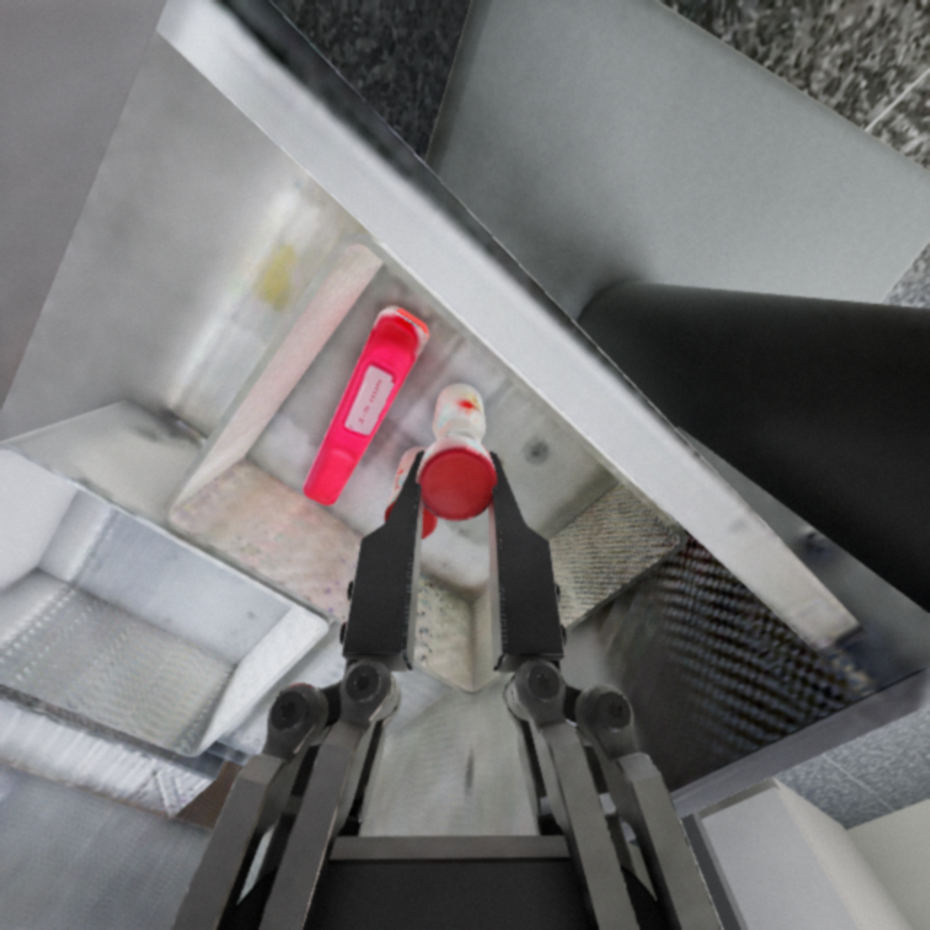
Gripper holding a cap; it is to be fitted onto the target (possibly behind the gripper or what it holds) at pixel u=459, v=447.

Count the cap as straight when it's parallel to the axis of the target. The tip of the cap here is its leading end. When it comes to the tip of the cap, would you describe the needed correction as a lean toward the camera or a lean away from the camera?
Toward

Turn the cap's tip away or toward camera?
toward

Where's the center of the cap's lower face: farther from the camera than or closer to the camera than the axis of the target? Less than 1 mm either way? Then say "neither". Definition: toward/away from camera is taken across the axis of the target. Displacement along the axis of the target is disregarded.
closer

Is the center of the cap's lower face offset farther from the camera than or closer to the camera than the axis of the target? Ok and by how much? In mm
closer, 7 mm

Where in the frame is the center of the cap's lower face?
(456, 471)

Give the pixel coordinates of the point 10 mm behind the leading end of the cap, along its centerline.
(456, 482)

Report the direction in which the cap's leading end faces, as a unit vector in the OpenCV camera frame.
[-0.02, -0.30, 0.95]

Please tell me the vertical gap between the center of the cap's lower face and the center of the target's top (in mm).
34 mm

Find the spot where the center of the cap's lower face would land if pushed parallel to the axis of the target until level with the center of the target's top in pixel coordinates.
(457, 430)
